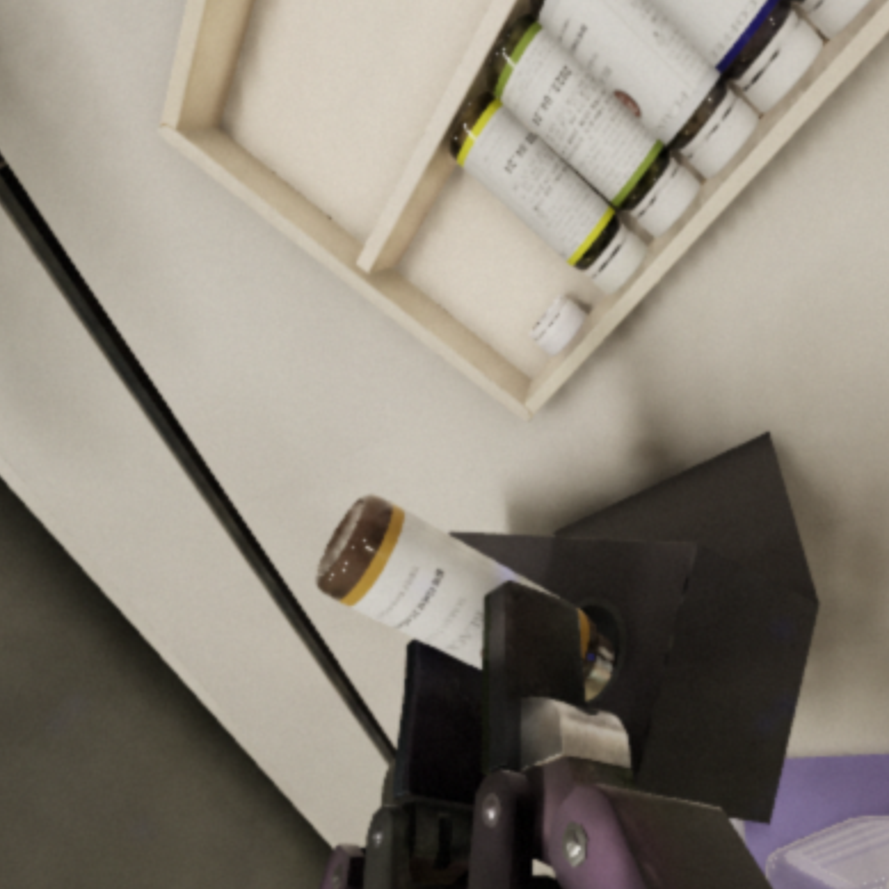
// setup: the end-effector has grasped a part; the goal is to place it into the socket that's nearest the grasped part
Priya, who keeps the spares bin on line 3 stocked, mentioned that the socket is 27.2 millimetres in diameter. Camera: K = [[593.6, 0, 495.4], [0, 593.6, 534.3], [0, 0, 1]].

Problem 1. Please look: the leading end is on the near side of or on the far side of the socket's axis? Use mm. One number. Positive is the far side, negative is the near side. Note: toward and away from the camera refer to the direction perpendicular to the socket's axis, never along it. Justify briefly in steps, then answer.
Leading end at (588, 668), socket at (585, 649)
Gap along the axis ≈ 11.9 mm
Pushed straight in, it lands at (621, 677)
Its miss has a component of 41.8 px to the near side
Scale that way ≈ 2.49 px/mm
Offset = 41.8 / 2.49 = 16.8 mm
Answer: -16.8

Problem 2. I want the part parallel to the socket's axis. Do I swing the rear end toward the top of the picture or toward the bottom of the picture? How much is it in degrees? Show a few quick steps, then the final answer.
Leading end at (588, 668)
50 mm back along its center line: (426, 583)
If it were straight, that would be at (420, 617)
The difference has a component of 34.3 px toward the top of the picture
At about 4.57 px/mm, that's 34.3 / 4.57 = 7.5 mm
Its rear end leans asin(7.5 / 50) = 9° that way, so its leading end points toward the bottom of the picture
Answer: down, 9°

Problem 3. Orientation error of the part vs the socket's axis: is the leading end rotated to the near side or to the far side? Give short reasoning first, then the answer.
If it were straight, the part would be seen about 48° from end-on
It's seen about 53° from end-on
Its rear end leans 53 - 48 = 5° to the far side, so its leading end points to the near side
Answer: near side
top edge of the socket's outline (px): (598, 605)
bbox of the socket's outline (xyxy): [554, 604, 619, 696]
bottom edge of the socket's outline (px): (572, 695)
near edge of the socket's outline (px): (617, 659)
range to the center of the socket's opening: 17.9 cm
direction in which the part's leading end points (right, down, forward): [0.79, 0.47, 0.39]
